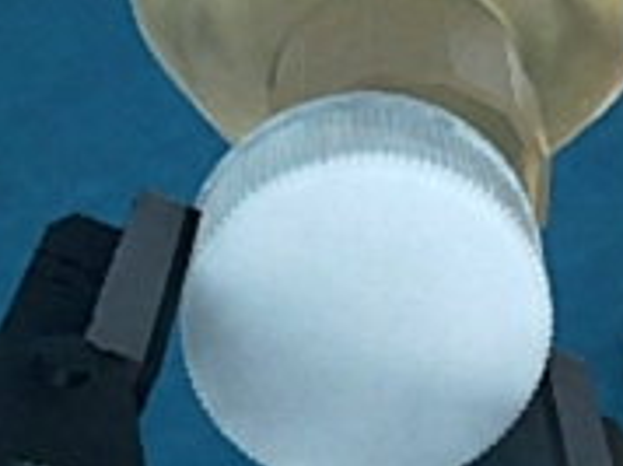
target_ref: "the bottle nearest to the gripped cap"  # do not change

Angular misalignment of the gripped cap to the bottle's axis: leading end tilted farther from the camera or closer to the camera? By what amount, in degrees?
farther, 15 degrees

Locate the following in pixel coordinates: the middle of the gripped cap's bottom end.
(363, 262)

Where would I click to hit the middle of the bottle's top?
(409, 195)

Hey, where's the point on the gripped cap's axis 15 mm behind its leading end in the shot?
(366, 318)

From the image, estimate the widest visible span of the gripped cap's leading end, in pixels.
356 px

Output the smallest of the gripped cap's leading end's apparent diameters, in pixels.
330 px

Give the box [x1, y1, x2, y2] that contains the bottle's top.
[265, 72, 551, 307]

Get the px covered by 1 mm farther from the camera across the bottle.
7.4

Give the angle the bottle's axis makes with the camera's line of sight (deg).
34 degrees

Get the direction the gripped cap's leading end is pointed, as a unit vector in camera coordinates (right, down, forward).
[-0.06, -0.28, 0.96]

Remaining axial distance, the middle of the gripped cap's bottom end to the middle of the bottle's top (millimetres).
10.7 mm

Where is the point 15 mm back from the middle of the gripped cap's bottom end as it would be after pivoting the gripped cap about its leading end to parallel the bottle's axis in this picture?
(367, 352)

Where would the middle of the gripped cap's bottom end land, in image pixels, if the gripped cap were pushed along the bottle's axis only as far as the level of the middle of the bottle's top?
(361, 206)

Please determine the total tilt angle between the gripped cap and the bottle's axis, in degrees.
15 degrees

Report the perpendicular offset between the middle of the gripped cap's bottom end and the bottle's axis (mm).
5.5 mm
